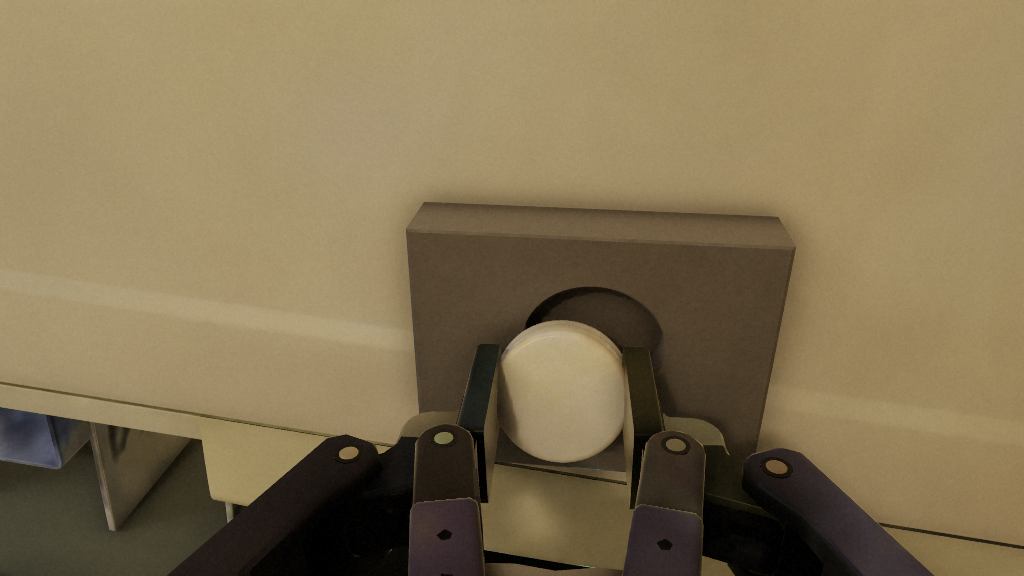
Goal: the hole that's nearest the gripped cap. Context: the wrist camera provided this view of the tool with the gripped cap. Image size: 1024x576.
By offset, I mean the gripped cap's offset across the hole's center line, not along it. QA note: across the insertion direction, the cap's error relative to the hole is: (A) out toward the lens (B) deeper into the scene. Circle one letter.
B

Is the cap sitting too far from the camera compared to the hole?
Yes

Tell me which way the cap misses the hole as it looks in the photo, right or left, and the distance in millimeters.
Left, 7.5 millimeters

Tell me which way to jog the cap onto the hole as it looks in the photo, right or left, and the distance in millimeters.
Right, 7.5 millimeters

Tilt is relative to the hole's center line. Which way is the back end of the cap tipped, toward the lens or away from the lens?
Toward the lens
